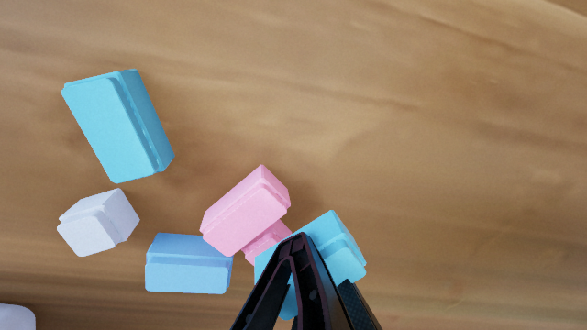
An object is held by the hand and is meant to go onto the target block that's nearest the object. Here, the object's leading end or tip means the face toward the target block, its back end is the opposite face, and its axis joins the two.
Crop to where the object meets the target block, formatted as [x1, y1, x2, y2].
[150, 40, 440, 330]
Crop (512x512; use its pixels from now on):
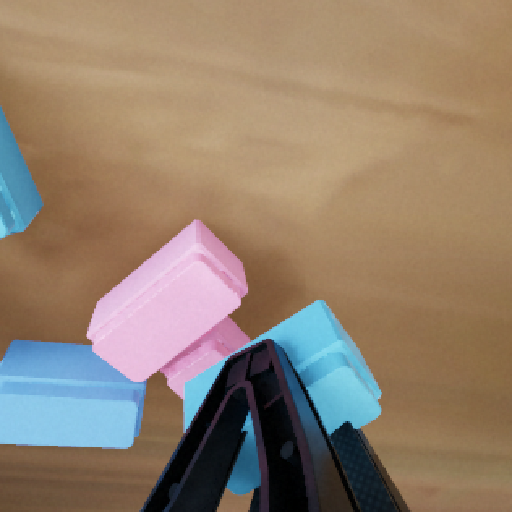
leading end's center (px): (272, 366)
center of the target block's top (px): (166, 325)
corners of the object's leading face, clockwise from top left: (181, 383), (321, 296), (359, 350), (228, 429)
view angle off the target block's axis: 36°
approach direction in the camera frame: [-0.13, -0.39, 0.91]
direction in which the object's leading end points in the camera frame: [-0.14, -0.41, 0.90]
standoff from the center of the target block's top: 0.010 m
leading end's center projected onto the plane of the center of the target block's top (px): (266, 342)

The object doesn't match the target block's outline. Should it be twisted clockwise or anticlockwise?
anticlockwise

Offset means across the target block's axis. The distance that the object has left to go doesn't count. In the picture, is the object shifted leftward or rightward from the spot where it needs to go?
It's shifted rightward.

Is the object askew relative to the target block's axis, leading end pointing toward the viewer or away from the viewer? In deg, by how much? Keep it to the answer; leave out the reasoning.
1° toward

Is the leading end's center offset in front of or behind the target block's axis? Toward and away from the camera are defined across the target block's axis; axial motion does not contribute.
behind

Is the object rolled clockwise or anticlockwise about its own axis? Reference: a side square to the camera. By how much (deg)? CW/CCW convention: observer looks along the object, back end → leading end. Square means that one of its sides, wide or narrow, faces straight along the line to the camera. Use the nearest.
21° anticlockwise
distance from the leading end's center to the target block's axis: 0.027 m
